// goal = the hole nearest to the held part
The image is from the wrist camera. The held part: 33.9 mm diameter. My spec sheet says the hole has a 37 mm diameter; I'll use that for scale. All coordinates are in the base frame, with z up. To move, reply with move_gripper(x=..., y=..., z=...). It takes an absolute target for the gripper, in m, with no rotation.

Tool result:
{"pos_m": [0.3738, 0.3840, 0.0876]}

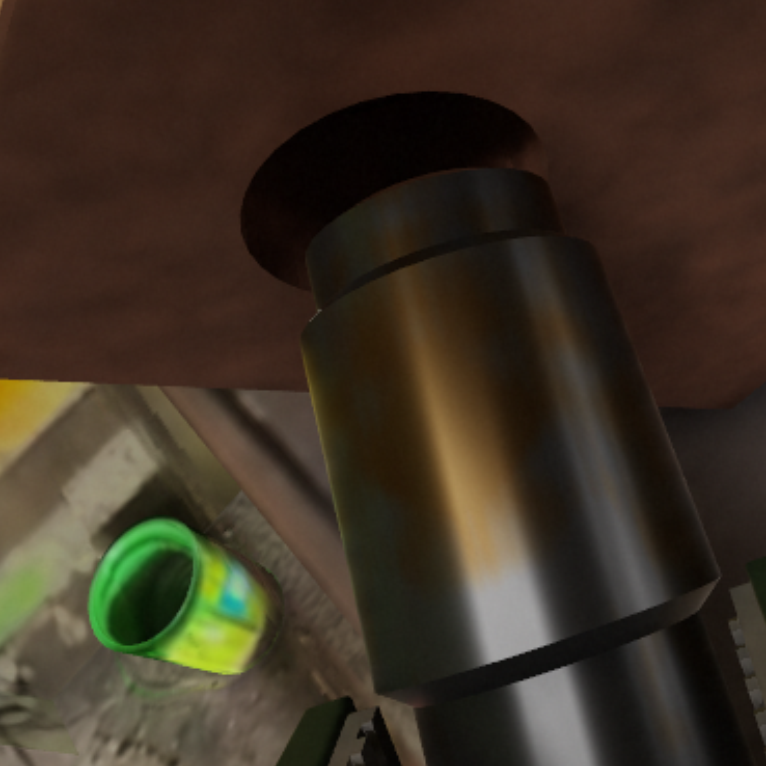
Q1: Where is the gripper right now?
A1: [0.3738, 0.3840, 0.0876]
